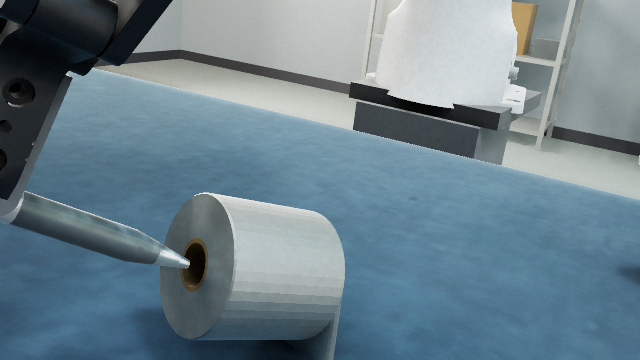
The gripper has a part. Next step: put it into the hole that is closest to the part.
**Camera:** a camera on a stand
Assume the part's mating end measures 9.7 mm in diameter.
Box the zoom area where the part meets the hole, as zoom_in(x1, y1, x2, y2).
zoom_in(50, 190, 200, 340)
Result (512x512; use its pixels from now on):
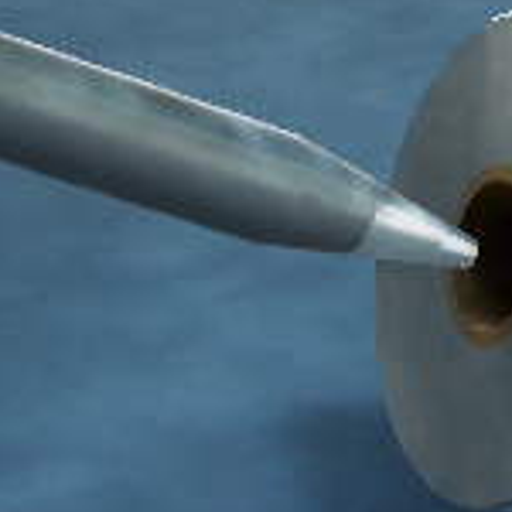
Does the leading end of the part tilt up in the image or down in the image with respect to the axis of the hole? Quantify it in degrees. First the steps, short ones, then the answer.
Leading end at [468, 253]
30 mm back along its center line: [173, 154]
If it were straight, that would be at [145, 225]
The difference has a component of 72.7 px up in the image
At about 12.28 px/mm, that's 72.7 / 12.28 = 5.9 mm
Its back end leans asin(5.9 / 30) = 11° that way, so its leading end points down in the image
Answer: 11 deg down
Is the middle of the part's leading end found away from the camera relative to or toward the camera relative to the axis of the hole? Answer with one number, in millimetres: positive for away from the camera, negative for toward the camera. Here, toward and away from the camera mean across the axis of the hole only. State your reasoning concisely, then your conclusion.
Leading end at [468, 253], hole at [491, 254]
Gap along the axis ≈ 2.4 mm
Pushed straight in, it lands at [492, 255]
Its miss has a component of 1.1 px toward the camera
Scale that way ≈ 5.49 px/mm
Offset = 1.1 / 5.49 = 0.2 mm
Answer: -0.2
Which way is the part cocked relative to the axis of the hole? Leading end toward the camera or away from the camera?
Away
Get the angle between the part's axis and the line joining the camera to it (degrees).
57
